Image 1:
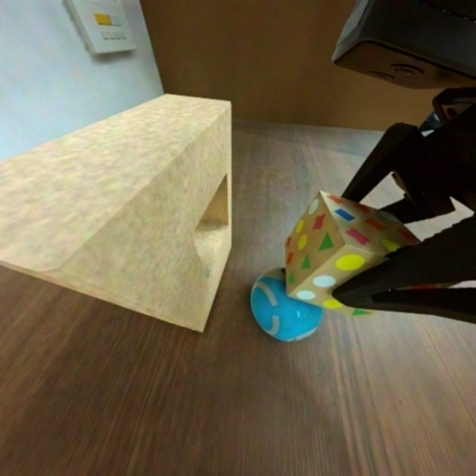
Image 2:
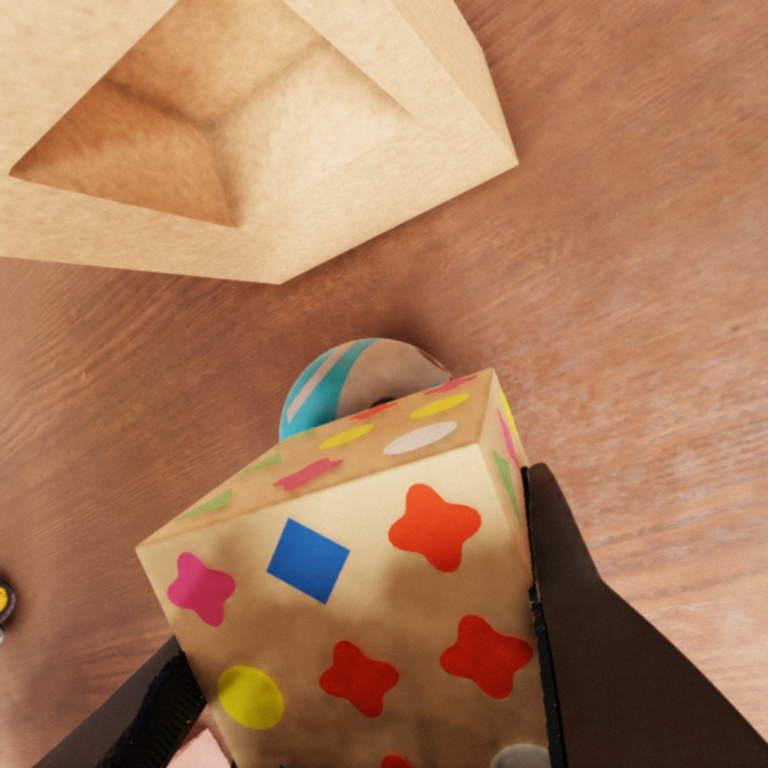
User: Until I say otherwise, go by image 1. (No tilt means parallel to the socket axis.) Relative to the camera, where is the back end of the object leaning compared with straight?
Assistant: Away from the camera
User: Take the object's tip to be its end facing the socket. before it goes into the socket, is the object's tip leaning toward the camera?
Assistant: yes
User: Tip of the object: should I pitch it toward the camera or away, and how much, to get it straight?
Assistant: Away, 7°
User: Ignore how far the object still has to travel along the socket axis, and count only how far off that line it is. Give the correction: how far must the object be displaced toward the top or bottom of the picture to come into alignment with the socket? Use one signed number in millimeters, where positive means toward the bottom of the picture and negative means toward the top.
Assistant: +3.8 mm
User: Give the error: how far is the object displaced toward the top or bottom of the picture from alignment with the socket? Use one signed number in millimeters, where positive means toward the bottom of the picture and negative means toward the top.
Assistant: -3.8 mm
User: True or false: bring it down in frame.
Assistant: True
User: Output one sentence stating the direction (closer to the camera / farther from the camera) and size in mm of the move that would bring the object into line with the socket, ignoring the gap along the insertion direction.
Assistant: Move it 3.2 mm closer to the camera.
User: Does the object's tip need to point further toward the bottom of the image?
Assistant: Yes
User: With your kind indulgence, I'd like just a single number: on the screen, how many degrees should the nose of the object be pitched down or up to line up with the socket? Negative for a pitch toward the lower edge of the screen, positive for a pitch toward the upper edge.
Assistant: -5°
